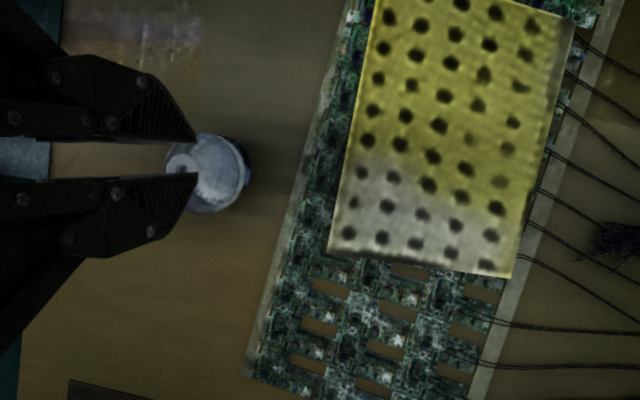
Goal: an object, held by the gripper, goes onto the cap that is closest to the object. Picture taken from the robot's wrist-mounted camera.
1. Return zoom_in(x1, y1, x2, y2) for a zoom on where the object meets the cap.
zoom_in(140, 90, 320, 270)
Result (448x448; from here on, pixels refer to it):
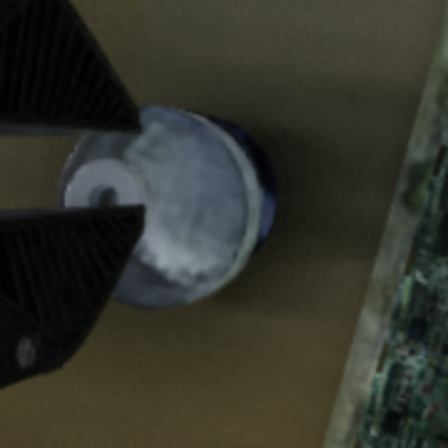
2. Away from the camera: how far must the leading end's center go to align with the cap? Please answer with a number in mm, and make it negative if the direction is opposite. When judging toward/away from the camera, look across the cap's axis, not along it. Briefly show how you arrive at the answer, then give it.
Leading end at (113, 202), cap at (149, 208)
Gap along the axis ≈ 31.5 mm
Pushed straight on, it lands at (181, 203)
Its miss has a component of 31.5 px closer to the camera
Scale that way ≈ 4.18 px/mm
Offset = 31.5 / 4.18 = 7.5 mm
Answer: 7.5
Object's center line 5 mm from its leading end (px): (103, 199)
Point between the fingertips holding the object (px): (83, 200)
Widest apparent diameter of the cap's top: 205 px
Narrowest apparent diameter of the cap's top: 191 px
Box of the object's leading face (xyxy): [73, 161, 153, 242]
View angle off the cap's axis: 25°
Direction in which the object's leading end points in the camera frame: [0.05, 0.03, 1.00]
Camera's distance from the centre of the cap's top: 24.0 cm
